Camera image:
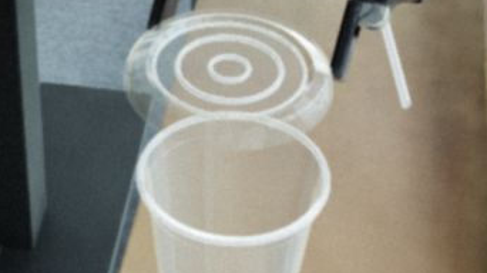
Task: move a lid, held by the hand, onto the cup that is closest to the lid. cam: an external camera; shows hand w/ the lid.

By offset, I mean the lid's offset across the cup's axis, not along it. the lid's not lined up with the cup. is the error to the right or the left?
to the left
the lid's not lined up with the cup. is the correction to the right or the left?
to the right
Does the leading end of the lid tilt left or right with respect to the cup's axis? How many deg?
Left, 1°
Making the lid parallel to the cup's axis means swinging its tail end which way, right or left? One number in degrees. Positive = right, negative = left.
-1
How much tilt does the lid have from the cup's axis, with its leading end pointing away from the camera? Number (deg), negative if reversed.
-1
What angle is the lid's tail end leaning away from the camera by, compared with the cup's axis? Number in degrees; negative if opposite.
1
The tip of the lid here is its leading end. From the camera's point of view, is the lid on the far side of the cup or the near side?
The far side
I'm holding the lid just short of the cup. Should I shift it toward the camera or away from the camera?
I should shift it toward the camera.
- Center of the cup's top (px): [233, 172]
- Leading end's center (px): [228, 82]
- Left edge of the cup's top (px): [136, 167]
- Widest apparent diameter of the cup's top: 194 px
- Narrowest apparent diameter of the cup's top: 130 px
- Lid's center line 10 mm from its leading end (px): [229, 65]
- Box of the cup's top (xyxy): [136, 110, 330, 241]
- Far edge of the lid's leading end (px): [231, 21]
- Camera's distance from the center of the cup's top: 66.8 cm
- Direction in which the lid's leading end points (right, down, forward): [-0.03, 0.76, 0.64]
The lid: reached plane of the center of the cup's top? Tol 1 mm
No
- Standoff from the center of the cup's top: 47.3 mm
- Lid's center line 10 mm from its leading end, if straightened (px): [229, 65]
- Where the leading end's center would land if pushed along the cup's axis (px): [224, 157]
